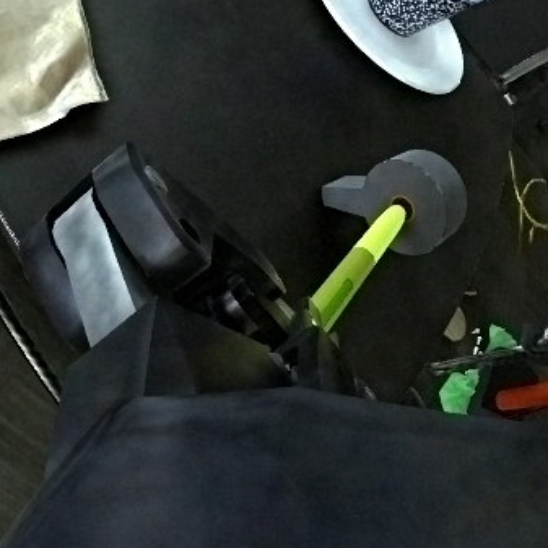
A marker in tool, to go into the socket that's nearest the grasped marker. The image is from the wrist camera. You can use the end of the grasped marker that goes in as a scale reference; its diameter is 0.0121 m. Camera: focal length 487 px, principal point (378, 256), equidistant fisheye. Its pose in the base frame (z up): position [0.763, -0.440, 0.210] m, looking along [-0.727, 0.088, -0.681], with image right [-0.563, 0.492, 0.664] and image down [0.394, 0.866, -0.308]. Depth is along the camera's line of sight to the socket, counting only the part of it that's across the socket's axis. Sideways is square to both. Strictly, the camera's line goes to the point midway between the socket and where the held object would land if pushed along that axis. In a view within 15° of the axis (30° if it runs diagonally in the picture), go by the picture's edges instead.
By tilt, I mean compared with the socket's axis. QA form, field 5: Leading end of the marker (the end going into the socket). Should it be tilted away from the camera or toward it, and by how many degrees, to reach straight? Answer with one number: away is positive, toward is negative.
-10°

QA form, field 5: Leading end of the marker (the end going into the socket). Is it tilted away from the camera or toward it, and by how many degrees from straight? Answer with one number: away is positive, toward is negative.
10°
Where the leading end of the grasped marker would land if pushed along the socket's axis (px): (401, 210)

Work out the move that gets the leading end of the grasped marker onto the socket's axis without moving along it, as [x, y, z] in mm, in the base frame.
[0.0, -0.4, 0.6]
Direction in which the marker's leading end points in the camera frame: [0.35, -0.48, 0.81]

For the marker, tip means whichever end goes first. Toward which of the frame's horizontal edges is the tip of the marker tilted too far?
Toward the top edge

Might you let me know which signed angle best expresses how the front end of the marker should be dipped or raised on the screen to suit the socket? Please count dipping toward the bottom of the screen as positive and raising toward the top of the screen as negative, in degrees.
+10°
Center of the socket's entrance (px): (401, 209)

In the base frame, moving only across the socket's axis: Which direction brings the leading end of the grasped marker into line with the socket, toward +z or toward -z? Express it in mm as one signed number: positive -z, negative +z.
-0.6
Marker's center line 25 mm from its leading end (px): (381, 233)
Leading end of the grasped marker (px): (398, 212)
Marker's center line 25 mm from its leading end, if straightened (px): (370, 228)

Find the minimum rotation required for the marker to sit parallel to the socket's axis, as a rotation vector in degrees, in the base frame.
[0, 10, -10]
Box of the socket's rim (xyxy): [391, 197, 412, 220]
